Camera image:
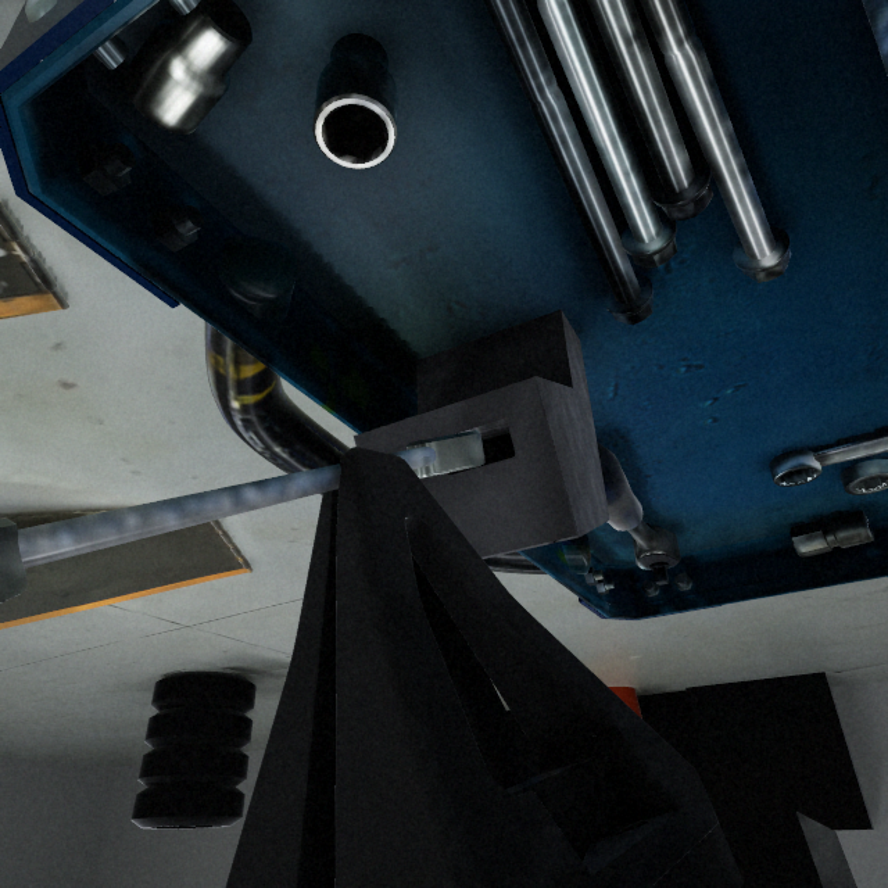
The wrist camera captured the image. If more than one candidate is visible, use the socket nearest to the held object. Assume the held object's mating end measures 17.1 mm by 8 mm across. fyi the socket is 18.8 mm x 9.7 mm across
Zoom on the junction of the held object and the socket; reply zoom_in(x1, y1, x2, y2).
zoom_in(250, 300, 550, 600)
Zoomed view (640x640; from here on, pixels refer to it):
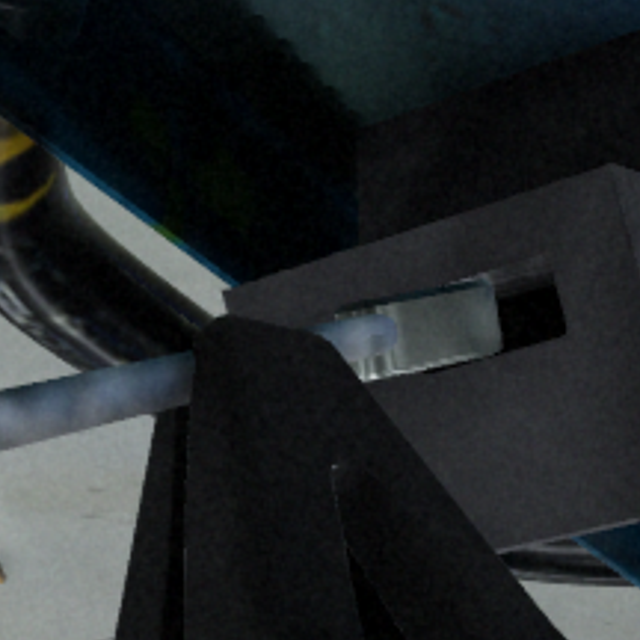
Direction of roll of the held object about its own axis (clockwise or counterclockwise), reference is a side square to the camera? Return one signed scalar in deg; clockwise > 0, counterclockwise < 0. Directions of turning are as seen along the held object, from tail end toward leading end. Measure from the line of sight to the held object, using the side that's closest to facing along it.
+3
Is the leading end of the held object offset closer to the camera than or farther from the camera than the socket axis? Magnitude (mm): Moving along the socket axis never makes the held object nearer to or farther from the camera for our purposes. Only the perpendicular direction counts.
0 mm
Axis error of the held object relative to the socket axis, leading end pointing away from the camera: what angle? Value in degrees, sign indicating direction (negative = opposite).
-6
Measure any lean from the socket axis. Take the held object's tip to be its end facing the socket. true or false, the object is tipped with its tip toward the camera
true
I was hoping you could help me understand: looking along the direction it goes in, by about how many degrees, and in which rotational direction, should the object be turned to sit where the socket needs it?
7° counterclockwise
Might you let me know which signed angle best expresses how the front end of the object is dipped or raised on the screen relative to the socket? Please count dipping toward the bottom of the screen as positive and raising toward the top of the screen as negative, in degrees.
-6°
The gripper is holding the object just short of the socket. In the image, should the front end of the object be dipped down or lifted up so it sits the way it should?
down
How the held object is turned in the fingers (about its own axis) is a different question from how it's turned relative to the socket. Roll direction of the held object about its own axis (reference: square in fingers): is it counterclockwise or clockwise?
Clockwise
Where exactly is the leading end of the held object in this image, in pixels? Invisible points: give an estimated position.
(456, 319)
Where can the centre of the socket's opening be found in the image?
(484, 315)
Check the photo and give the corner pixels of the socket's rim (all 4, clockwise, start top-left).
(403, 297), (547, 253), (568, 334), (423, 376)
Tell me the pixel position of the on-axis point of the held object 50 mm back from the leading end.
(171, 385)
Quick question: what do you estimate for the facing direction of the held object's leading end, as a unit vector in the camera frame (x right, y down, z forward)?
[0.49, -0.10, 0.86]
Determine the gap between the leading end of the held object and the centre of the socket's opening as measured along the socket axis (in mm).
8 mm
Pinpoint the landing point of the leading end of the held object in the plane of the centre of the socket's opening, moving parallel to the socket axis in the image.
(483, 319)
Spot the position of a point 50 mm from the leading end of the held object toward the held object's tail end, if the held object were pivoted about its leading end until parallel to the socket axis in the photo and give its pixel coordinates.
(224, 324)
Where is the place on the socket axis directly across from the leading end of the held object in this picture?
(457, 316)
